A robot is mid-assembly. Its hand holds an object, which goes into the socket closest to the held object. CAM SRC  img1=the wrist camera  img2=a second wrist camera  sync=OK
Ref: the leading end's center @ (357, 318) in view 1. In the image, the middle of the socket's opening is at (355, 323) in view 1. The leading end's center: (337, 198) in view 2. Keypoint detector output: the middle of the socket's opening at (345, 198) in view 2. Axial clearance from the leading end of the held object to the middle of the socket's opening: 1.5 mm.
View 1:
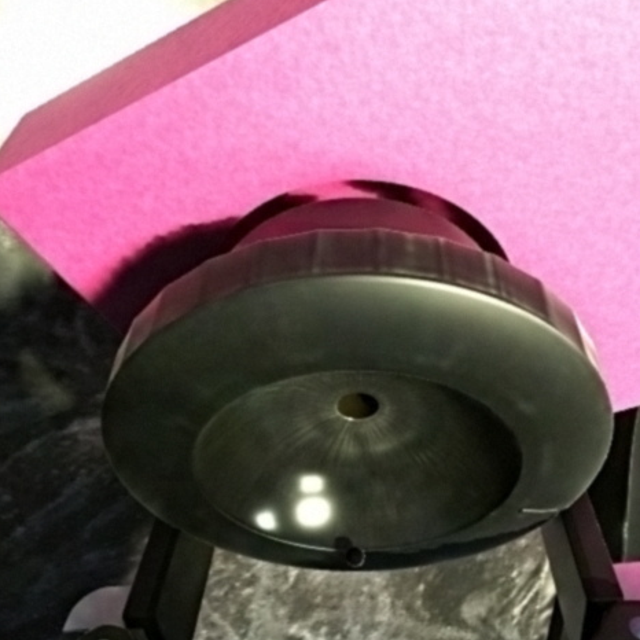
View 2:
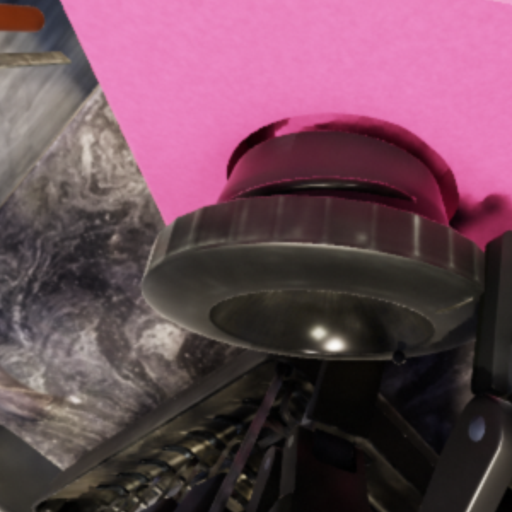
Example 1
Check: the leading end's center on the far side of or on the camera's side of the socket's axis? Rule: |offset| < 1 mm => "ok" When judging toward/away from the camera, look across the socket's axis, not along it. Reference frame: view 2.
Camera's side

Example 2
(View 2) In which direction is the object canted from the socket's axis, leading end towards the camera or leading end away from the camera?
Towards

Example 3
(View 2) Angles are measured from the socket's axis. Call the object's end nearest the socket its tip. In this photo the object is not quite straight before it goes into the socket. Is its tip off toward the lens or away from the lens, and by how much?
Toward the lens, 2°

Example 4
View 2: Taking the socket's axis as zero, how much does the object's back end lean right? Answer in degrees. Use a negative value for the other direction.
0

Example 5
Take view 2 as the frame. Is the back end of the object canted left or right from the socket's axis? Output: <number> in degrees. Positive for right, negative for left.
0
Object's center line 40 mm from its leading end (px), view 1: (357, 468)
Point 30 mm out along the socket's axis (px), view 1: (359, 426)
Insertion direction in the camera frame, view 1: [-0.03, -0.73, 0.68]
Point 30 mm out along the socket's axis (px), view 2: (336, 284)
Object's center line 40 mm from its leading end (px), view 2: (324, 322)
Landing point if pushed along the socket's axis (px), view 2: (337, 194)
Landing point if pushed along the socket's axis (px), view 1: (357, 313)
